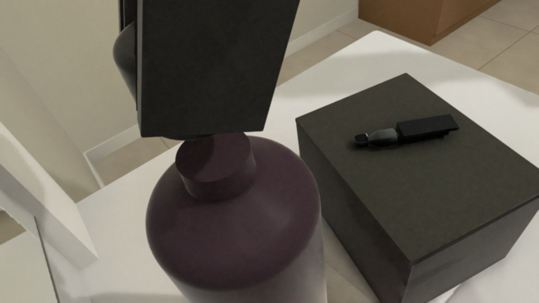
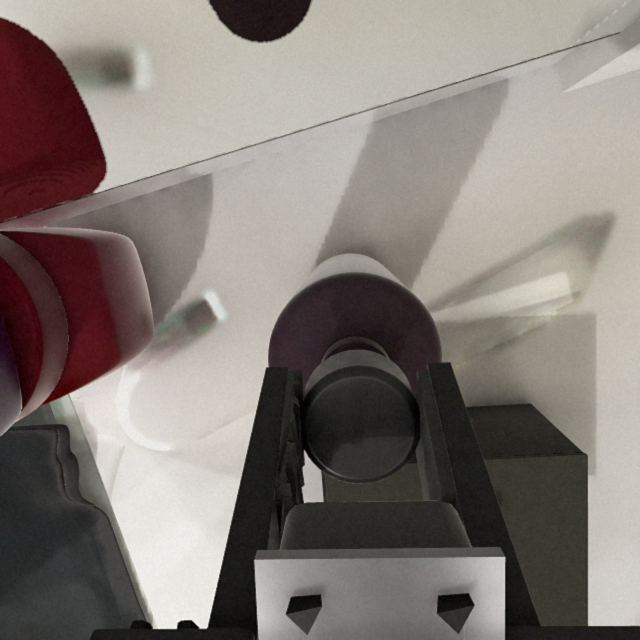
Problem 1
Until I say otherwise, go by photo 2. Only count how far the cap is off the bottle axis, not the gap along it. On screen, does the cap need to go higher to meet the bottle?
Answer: Yes
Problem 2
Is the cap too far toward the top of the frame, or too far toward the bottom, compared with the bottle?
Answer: Too far toward the bottom
